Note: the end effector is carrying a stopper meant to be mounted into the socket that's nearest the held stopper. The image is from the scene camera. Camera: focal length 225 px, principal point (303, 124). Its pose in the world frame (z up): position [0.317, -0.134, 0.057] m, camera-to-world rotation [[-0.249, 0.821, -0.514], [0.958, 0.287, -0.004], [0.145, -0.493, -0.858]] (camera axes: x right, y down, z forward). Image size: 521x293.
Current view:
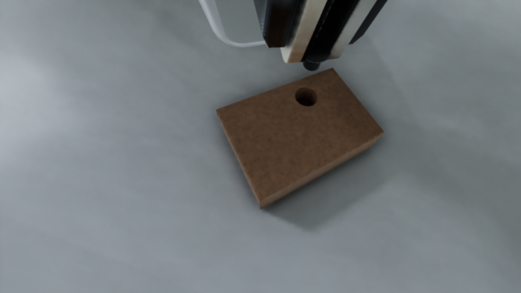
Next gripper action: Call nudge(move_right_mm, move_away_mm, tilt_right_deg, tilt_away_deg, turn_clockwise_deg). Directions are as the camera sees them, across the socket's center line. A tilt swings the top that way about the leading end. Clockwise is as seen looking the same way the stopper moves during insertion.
nudge(1.2, -4.7, -1, 7, 0)

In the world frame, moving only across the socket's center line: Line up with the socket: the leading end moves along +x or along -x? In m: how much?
+x, 0.0047 m

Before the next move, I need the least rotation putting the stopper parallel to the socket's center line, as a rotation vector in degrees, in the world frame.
[1, -7, 0]

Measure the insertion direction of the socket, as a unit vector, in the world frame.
[0.00, 0.00, -1.00]

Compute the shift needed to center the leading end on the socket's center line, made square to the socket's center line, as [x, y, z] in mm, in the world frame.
[4.7, 1.4, 0.0]

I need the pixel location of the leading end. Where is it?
(311, 65)

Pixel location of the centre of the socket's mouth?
(306, 96)

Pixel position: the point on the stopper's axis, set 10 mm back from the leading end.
(316, 45)

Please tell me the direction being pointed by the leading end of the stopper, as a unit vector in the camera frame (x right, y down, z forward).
[-0.13, 0.38, 0.92]

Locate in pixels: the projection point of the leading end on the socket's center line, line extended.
(311, 75)

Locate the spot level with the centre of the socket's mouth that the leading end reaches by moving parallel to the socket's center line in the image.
(305, 86)
